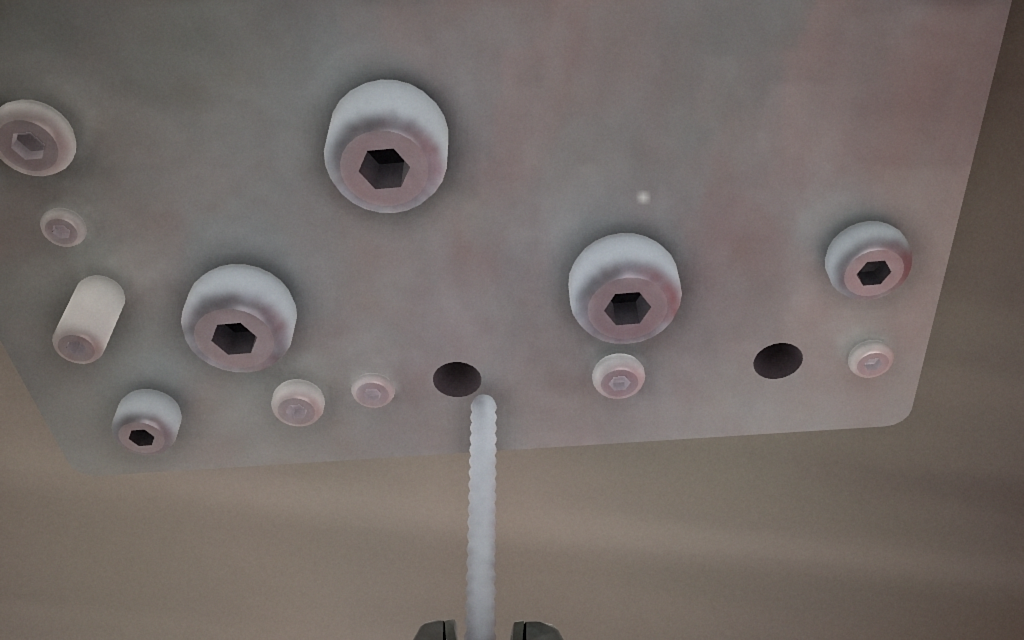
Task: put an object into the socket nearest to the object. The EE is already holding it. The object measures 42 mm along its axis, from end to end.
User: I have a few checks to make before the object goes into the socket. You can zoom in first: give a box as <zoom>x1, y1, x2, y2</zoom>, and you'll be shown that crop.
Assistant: <zoom>300, 330, 600, 630</zoom>
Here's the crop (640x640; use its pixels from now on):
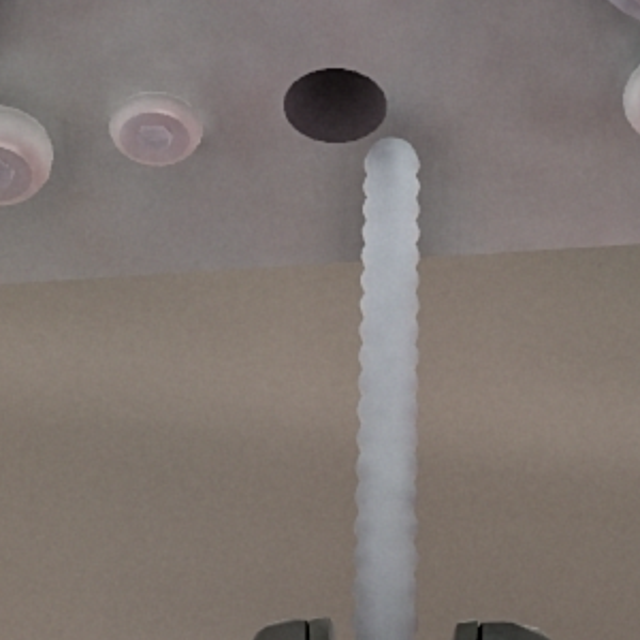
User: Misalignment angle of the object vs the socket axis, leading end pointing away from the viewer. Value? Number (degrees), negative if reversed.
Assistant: 1
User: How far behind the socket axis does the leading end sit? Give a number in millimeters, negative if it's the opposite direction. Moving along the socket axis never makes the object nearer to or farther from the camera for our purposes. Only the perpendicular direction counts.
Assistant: 2
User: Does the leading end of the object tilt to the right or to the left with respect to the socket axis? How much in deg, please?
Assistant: 0 degrees
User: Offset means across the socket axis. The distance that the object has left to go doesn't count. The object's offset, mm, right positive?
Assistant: 3 mm
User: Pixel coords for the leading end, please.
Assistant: [391, 153]
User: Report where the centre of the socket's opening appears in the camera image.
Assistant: [335, 106]
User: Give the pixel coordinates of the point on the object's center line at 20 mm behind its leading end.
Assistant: [387, 419]
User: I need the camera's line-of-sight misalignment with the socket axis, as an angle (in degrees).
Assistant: 44
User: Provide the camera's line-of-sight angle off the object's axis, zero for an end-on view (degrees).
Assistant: 44
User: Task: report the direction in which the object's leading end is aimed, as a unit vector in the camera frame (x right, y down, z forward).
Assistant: [-0.01, -0.63, 0.77]
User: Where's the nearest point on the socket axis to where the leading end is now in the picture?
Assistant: [334, 125]
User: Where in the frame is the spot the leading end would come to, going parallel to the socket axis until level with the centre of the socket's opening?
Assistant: [392, 134]
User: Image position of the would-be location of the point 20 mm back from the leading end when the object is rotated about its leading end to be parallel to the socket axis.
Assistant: [390, 424]
